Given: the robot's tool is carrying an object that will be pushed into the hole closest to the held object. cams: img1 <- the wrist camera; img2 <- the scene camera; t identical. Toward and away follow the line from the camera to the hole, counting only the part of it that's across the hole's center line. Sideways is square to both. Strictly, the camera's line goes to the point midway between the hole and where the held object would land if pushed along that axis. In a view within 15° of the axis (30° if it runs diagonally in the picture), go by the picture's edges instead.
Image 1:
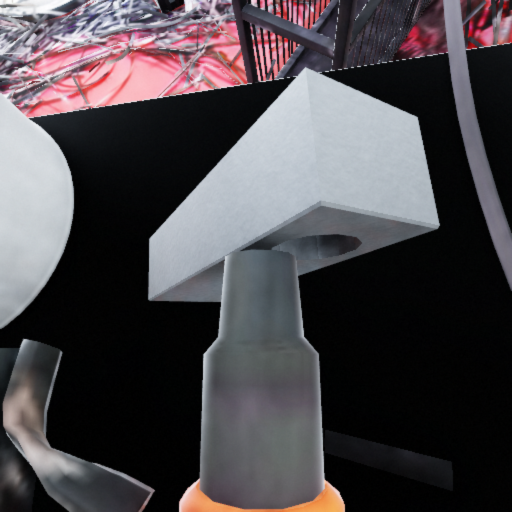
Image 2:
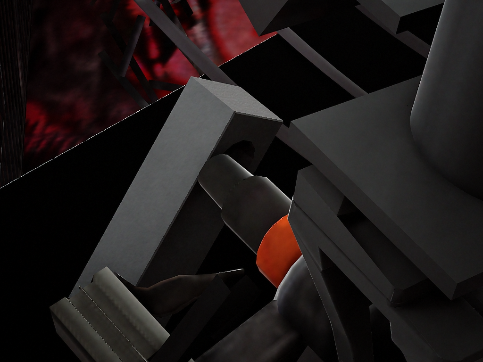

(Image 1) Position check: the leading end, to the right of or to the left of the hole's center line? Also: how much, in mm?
left, 11.1 mm
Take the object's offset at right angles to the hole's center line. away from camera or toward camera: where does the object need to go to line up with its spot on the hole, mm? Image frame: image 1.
away from camera, 4.9 mm
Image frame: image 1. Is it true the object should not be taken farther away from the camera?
No
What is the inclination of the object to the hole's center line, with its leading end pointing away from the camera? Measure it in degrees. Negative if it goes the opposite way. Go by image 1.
0
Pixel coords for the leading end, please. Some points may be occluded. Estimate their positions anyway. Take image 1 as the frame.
(260, 258)
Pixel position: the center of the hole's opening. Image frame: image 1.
(315, 248)
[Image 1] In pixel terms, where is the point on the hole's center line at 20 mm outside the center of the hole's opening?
(325, 347)
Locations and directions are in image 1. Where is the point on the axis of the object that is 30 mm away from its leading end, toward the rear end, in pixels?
(261, 425)
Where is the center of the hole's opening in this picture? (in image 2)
(234, 162)
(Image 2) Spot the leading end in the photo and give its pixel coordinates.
(214, 170)
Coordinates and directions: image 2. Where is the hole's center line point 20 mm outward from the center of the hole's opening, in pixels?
(272, 194)
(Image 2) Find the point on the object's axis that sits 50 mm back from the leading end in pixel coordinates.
(305, 258)
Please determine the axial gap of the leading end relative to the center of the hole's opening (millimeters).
2.4 mm
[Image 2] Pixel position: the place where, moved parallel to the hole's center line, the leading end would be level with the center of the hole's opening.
(209, 166)
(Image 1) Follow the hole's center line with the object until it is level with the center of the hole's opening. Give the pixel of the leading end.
(259, 247)
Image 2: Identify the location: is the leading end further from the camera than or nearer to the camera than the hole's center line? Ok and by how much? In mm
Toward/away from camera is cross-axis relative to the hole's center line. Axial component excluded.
nearer, 10.3 mm
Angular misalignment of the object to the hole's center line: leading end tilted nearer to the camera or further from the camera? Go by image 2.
further
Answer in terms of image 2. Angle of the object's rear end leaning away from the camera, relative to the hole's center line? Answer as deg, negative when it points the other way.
-2
